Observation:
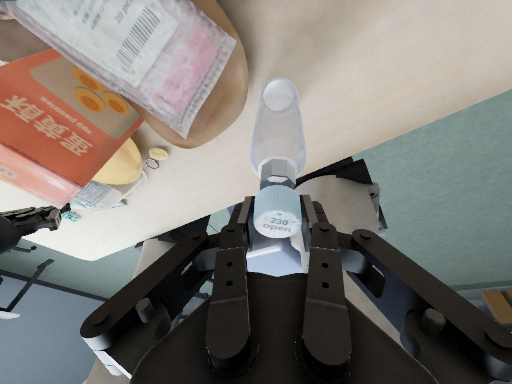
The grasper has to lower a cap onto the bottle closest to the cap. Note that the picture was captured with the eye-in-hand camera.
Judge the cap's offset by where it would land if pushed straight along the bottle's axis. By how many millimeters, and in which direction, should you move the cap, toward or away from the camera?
4.9 mm toward the camera
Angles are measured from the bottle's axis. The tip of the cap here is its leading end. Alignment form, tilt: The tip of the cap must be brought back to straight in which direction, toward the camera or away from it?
The tip must be brought back 4° toward the camera.
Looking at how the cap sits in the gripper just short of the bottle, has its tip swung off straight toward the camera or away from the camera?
Its tip has swung 4° away from the camera.
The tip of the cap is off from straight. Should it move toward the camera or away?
toward
